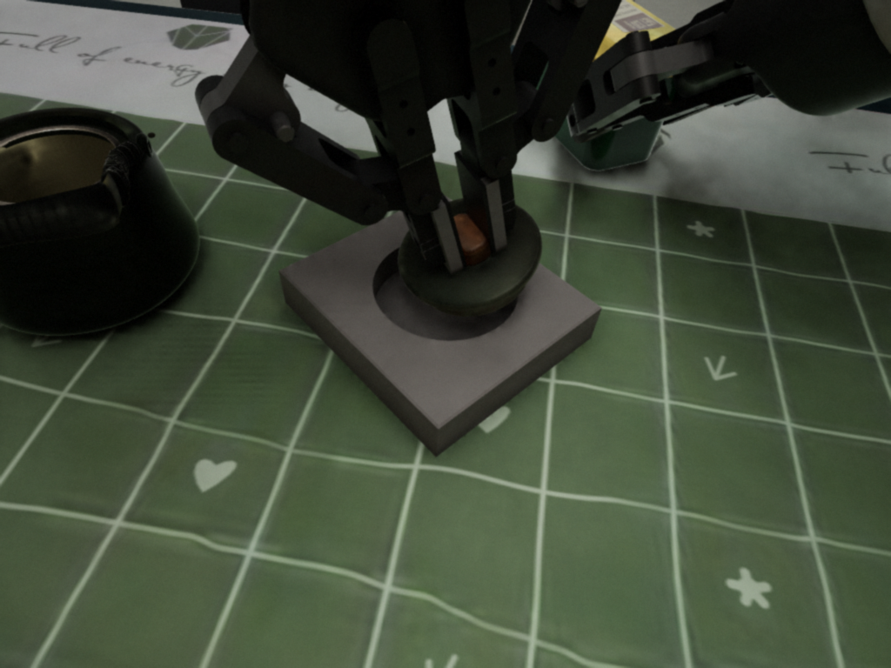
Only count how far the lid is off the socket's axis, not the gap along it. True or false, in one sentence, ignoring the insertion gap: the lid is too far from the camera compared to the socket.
True, it is too far from the camera.

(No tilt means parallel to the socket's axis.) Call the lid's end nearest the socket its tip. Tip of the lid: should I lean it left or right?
Left.

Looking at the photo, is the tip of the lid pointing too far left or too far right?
It's pointing too far right.

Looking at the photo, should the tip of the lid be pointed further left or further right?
It should be pointed further left.

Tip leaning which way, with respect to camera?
Away from the camera.

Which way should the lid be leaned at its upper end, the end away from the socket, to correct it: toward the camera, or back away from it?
Back away from it

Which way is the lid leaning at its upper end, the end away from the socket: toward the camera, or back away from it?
Toward the camera

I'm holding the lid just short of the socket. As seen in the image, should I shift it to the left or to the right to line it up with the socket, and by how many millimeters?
To the left, 11 mm
